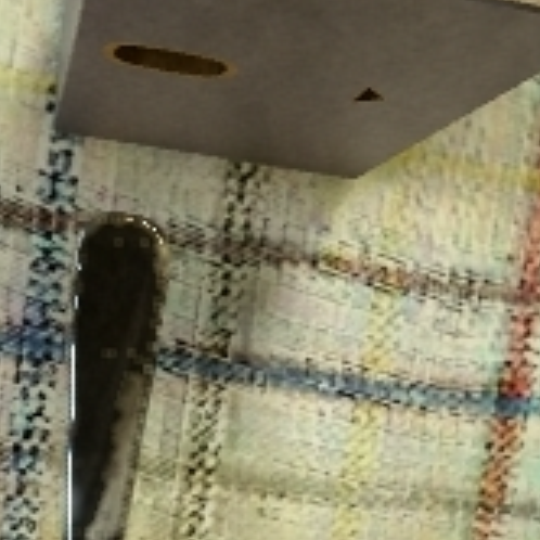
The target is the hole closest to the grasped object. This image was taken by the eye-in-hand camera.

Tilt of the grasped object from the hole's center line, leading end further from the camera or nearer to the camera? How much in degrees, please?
1° further
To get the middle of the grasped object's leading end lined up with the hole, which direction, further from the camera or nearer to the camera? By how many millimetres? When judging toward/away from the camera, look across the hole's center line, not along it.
4.0 mm nearer
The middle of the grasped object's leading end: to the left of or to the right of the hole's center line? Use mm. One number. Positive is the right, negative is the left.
-5.1
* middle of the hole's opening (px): [170, 61]
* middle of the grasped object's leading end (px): [126, 213]
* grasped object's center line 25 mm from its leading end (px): [113, 346]
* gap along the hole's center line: 25.1 mm
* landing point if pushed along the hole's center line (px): [140, 71]
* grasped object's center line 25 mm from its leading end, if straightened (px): [113, 346]
